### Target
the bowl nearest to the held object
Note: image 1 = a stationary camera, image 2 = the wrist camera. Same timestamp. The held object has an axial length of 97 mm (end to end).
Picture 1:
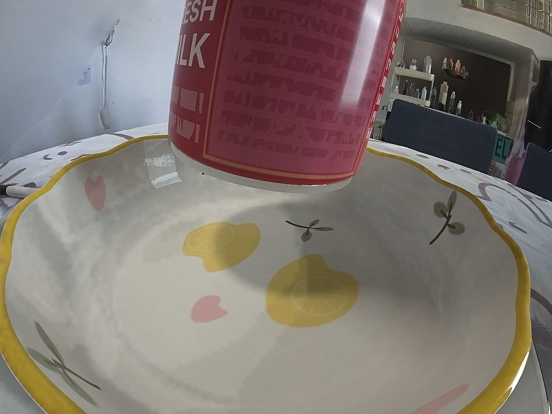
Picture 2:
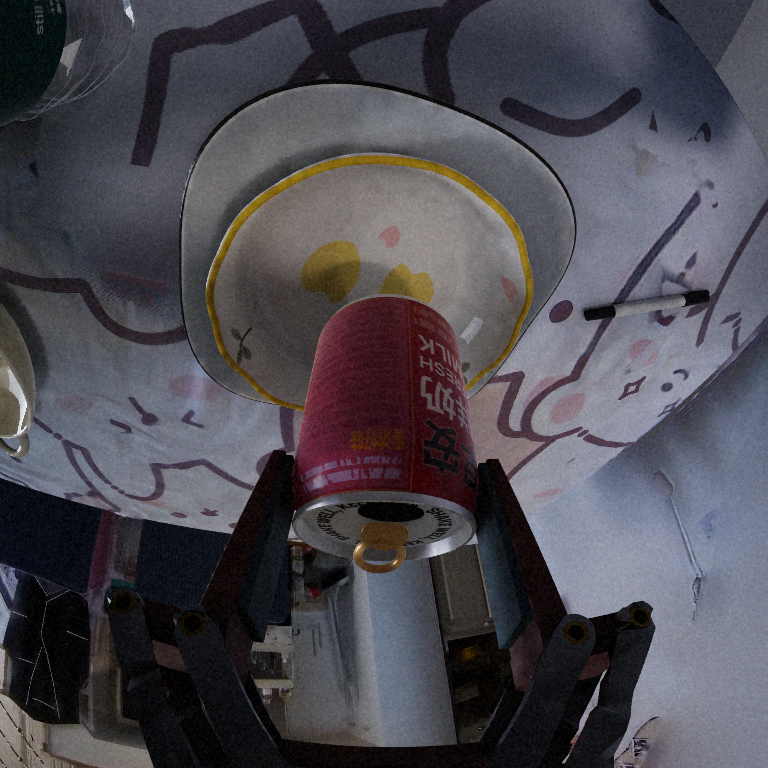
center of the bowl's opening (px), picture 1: (270, 177)
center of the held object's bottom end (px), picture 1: (263, 149)
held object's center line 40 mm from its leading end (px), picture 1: (288, 32)
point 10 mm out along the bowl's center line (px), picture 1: (273, 144)
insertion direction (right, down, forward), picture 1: [-0.09, 0.89, 0.45]
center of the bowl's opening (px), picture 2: (374, 321)
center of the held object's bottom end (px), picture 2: (387, 349)
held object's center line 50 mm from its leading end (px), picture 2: (386, 439)
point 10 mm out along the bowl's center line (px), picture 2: (376, 335)
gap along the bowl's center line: 4.7 mm
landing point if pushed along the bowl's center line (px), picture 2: (386, 342)
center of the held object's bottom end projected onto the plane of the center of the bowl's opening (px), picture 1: (262, 162)

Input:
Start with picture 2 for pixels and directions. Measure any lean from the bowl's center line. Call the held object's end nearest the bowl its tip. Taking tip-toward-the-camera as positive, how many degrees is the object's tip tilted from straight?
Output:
-2 degrees

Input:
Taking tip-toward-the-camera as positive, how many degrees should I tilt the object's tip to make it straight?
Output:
2 degrees

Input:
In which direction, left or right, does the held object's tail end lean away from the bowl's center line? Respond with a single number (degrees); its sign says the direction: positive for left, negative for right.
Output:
7

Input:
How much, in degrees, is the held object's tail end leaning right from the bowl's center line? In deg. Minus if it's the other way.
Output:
-7

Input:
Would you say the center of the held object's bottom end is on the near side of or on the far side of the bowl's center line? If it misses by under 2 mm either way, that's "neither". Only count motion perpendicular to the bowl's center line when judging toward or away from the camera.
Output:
far side

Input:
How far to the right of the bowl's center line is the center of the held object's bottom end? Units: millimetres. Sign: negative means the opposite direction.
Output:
4.2

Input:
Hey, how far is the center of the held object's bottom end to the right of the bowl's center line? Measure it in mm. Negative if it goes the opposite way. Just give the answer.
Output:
4.2

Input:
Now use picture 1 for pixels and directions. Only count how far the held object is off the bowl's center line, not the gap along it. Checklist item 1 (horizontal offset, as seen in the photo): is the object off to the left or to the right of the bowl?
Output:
Left
